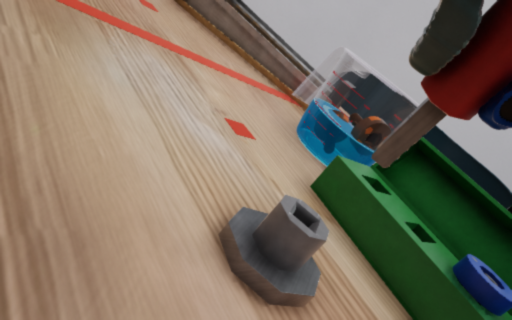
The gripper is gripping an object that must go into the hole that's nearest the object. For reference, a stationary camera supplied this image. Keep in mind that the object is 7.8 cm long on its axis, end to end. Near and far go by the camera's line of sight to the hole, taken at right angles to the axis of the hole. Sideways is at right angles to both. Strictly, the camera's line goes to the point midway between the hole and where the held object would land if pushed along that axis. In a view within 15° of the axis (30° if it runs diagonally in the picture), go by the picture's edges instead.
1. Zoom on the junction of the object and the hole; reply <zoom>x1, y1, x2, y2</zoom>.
<zoom>240, 70, 470, 300</zoom>
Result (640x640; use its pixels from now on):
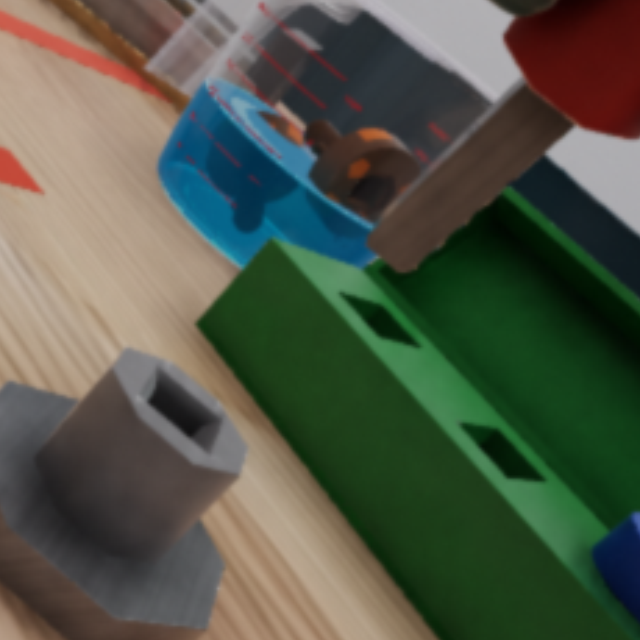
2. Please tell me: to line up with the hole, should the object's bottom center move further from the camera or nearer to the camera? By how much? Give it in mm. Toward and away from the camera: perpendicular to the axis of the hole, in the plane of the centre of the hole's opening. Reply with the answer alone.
5.3 mm nearer
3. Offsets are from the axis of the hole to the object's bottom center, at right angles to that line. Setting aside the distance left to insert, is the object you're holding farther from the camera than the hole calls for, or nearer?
Farther
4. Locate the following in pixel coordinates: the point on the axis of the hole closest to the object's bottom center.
(348, 225)
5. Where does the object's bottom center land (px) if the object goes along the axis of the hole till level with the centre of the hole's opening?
(221, 426)
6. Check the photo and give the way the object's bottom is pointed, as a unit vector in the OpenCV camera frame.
[-0.40, 0.59, 0.70]
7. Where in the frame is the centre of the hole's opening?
(182, 408)
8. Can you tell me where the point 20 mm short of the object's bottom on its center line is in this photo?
(486, 157)
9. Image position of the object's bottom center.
(387, 250)
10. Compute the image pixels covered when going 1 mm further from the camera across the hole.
2.6
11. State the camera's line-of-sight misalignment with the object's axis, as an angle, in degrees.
57
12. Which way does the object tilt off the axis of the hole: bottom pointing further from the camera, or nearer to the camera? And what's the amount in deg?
23 degrees further
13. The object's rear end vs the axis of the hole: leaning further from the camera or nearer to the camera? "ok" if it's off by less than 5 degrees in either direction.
nearer
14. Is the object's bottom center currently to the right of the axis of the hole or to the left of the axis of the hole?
right
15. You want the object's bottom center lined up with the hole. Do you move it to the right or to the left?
left
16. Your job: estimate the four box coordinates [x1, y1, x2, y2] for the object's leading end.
[359, 221, 415, 279]
